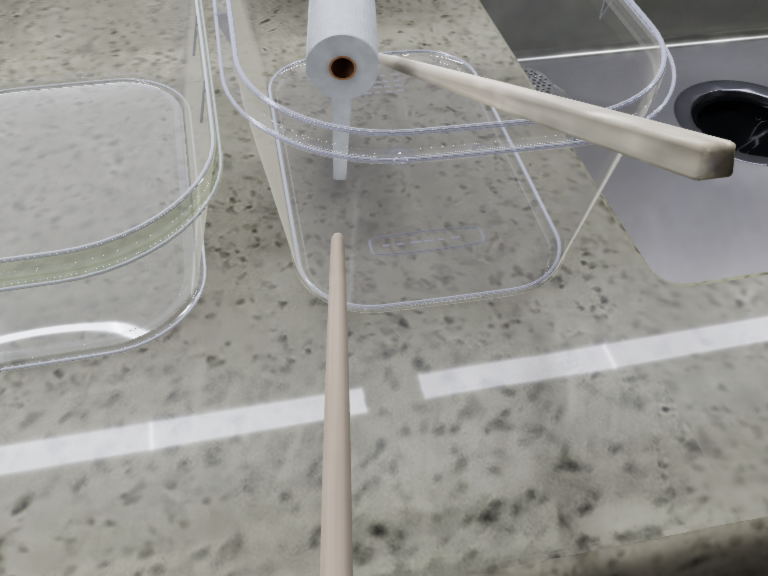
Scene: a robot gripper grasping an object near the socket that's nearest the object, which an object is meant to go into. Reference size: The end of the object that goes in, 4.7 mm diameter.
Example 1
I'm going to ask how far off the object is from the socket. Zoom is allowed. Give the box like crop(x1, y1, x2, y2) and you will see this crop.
crop(170, 0, 550, 380)
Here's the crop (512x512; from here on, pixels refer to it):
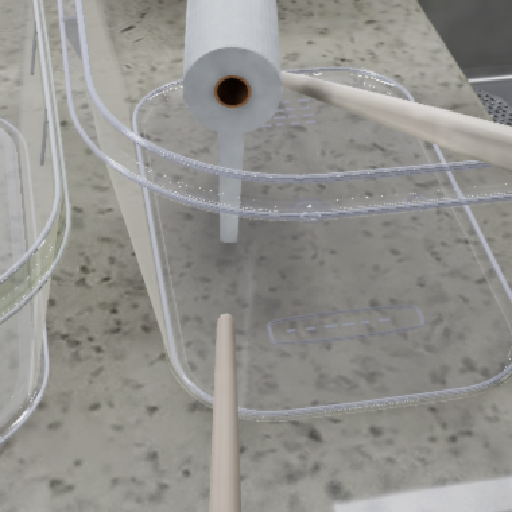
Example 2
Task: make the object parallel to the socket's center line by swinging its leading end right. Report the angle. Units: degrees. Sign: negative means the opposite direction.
0
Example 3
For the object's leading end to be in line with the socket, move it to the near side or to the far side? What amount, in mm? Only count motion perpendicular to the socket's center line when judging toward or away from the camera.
Far side, 2 mm
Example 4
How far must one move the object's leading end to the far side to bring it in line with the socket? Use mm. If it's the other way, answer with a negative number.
2
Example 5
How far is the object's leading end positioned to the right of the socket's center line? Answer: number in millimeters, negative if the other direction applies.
-2
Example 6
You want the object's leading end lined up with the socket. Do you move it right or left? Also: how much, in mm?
Right, 2 mm
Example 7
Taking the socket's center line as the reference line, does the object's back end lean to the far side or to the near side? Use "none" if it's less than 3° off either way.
none
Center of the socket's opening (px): [232, 91]
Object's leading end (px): [226, 316]
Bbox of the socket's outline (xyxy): [217, 78, 248, 105]
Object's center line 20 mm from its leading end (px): [225, 391]
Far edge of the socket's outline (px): [232, 105]
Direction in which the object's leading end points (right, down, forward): [-0.04, -0.72, 0.69]
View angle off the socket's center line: 31°
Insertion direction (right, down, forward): [-0.04, -0.73, 0.68]
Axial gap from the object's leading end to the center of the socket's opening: 85 mm
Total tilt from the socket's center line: 1°
